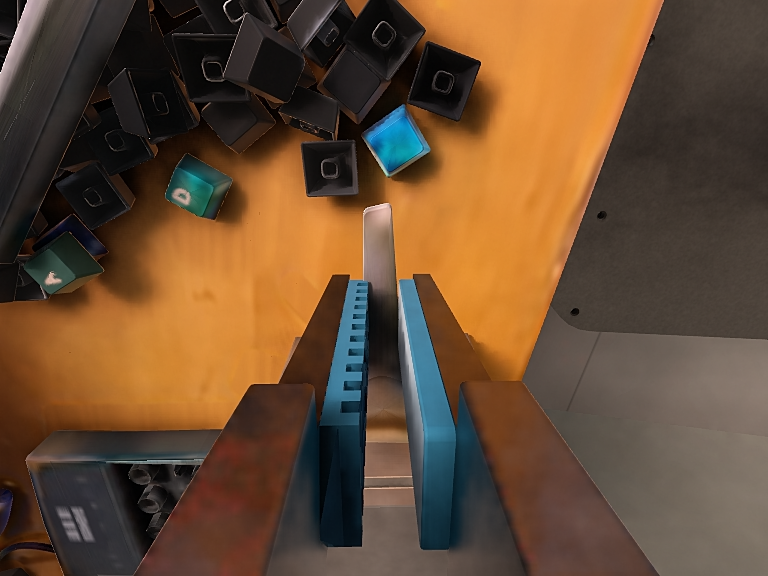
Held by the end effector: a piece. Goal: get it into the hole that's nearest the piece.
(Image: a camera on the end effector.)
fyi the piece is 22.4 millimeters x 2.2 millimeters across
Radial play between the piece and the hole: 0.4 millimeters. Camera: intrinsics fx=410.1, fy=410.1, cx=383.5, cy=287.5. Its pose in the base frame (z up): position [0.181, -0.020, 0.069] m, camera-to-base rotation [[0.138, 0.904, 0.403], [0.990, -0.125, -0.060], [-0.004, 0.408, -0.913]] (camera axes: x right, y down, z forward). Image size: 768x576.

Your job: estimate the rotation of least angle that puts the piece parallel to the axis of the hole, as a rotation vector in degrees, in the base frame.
[0, -1, 1]
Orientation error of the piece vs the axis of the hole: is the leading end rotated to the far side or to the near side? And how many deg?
Far side, 1°
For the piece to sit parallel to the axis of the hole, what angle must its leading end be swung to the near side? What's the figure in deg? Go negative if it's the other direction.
1
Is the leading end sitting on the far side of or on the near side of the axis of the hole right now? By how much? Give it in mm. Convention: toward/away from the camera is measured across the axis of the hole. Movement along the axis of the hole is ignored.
Far side, 2 mm
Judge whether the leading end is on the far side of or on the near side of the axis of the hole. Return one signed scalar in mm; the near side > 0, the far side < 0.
-2
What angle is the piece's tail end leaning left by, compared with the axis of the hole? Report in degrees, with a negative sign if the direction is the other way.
-1
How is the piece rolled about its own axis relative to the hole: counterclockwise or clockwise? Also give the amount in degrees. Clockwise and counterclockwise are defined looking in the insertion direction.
Counterclockwise, 1°
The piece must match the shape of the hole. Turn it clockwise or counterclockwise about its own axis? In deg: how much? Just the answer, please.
Clockwise, 1°
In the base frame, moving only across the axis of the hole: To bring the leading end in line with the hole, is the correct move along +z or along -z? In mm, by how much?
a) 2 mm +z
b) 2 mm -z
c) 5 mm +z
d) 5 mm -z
a
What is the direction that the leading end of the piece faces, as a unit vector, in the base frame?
[0.99, -0.12, -0.02]
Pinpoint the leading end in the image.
x=385, y=441
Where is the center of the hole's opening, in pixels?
x=385, y=482
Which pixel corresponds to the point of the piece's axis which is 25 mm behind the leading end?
x=383, y=358
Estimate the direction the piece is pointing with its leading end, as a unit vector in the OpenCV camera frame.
[0.01, 0.90, 0.43]
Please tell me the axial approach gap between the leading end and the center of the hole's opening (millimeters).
12 mm
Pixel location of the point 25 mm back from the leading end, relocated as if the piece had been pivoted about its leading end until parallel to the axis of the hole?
x=382, y=357
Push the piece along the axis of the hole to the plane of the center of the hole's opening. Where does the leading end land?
x=386, y=477
